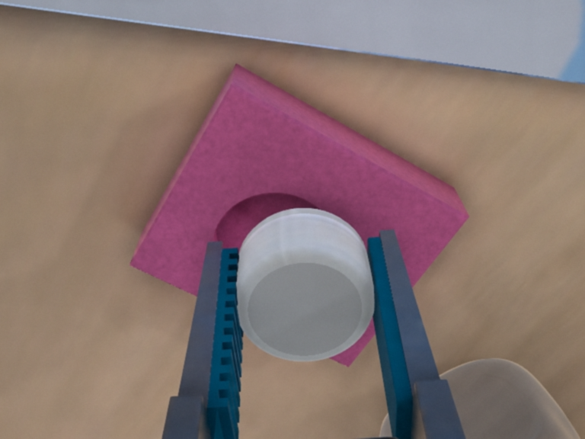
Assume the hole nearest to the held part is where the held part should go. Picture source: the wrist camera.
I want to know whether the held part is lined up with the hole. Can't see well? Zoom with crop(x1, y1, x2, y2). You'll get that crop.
crop(160, 120, 440, 400)
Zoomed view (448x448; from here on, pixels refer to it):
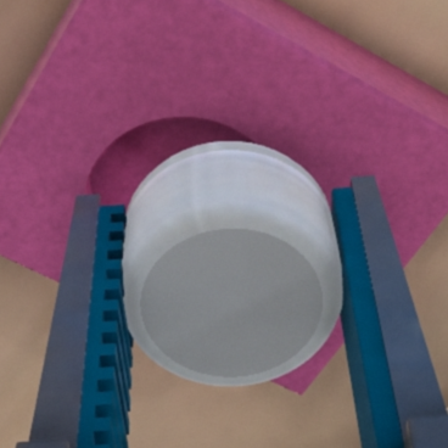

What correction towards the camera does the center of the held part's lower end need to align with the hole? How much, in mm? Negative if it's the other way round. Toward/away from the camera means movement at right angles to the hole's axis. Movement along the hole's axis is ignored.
-6.1

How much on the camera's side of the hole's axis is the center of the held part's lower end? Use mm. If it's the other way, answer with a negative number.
6.1

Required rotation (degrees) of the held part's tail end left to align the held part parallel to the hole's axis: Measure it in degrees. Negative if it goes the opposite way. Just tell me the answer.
0

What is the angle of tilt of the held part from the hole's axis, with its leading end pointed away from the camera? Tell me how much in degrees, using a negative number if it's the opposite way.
-1

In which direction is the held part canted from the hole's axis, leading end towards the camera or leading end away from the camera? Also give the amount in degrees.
1 degree towards

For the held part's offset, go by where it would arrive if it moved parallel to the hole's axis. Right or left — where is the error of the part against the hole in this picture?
Right

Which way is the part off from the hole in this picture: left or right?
right
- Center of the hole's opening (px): [183, 206]
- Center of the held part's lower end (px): [227, 224]
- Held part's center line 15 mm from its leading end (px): [230, 278]
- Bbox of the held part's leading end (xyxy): [129, 136, 326, 304]
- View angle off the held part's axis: 32 degrees
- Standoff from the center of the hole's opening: 16.3 mm
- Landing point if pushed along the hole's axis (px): [225, 175]
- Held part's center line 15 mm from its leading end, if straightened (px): [230, 277]
